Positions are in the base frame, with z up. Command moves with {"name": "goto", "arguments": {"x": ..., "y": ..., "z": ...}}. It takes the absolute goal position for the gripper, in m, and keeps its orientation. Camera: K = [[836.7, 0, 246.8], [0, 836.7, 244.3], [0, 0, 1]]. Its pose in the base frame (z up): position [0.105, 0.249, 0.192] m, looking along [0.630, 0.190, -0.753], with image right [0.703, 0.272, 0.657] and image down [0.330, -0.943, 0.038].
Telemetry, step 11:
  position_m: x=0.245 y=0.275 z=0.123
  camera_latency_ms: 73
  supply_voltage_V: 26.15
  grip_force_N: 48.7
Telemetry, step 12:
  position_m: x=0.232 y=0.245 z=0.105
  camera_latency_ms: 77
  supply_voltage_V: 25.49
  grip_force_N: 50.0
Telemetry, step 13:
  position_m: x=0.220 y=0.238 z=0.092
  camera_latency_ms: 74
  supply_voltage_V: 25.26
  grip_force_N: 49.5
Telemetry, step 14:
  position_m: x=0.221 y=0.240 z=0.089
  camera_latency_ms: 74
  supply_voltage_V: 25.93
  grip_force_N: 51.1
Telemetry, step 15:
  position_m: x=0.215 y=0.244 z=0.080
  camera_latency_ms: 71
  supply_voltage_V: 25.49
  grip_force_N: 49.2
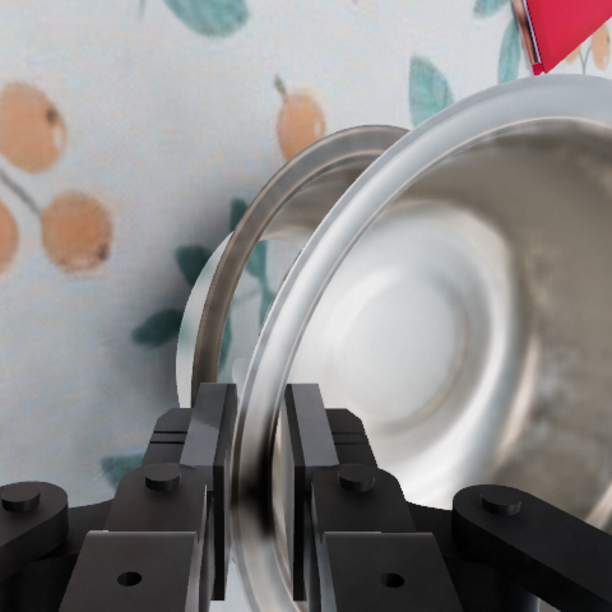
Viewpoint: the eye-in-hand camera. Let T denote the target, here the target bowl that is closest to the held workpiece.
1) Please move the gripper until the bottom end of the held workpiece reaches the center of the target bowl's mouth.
{"name": "goto", "arguments": {"x": 0.235, "y": 0.242, "z": 0.061}}
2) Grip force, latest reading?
49.2 N
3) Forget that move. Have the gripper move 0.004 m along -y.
{"name": "goto", "arguments": {"x": 0.215, "y": 0.240, "z": 0.080}}
